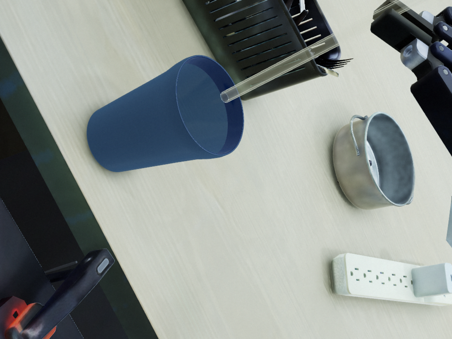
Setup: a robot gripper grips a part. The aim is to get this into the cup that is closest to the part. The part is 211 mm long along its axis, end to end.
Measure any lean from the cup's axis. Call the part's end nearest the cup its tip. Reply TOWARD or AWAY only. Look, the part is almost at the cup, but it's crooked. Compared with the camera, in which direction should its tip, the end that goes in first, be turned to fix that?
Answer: TOWARD
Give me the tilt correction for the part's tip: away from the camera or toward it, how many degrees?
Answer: Toward the camera, 5°
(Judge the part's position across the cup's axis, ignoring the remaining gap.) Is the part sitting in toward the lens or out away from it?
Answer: in
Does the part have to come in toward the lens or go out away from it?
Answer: out
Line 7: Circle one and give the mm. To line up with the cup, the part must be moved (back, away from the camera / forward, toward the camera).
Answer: Back, away from the camera, 2.9 mm
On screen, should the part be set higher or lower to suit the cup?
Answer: lower
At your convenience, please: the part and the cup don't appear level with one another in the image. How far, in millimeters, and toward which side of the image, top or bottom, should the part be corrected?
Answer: Toward the bottom, 2.3 mm
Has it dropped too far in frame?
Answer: No
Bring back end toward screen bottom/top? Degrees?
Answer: Toward screen bottom, 6°
